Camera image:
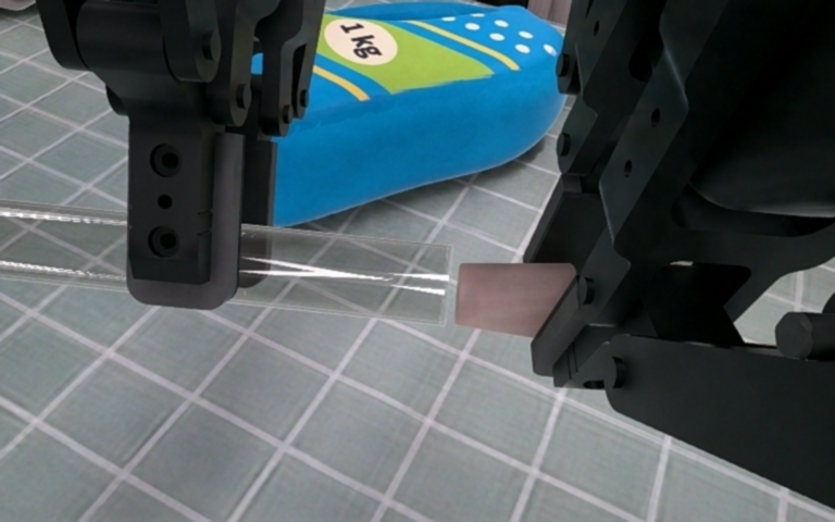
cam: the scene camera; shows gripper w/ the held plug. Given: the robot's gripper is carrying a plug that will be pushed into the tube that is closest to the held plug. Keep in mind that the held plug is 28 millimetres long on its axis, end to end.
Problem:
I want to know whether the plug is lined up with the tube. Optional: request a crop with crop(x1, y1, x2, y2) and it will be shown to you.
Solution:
crop(390, 200, 590, 400)
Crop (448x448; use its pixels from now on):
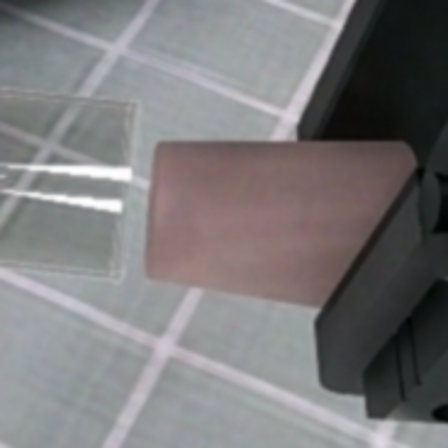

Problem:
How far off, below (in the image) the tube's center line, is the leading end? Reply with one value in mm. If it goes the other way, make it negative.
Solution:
2

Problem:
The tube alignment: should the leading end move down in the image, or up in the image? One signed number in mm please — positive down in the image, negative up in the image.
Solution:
-2

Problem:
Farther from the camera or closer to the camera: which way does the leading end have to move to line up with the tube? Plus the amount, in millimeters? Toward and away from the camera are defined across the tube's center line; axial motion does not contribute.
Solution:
Can't tell exactly from this view: probably between 15 mm closer and 16 mm farther. A closer look or another angle would help.

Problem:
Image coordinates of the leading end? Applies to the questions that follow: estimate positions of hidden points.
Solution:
(149, 209)

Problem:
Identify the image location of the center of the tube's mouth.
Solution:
(131, 192)

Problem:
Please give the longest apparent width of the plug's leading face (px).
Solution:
141

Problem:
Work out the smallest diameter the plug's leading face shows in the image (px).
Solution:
6

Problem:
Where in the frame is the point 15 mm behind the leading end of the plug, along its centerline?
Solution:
(285, 221)

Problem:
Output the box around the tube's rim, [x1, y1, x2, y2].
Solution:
[123, 112, 140, 271]

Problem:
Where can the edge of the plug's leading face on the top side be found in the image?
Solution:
(155, 139)

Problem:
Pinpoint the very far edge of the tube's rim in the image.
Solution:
(128, 192)

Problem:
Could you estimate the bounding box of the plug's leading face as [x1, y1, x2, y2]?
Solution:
[143, 139, 156, 280]

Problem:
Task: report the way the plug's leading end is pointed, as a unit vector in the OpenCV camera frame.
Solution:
[-1.00, -0.08, 0.03]

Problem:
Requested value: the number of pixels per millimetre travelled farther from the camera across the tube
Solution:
0.3

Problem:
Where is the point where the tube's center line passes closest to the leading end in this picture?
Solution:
(154, 194)

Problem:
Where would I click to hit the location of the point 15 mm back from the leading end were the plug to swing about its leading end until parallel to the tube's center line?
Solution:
(285, 224)

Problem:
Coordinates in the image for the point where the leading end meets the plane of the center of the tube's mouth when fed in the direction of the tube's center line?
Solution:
(127, 207)

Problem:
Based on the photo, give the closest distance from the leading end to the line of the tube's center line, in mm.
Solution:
7
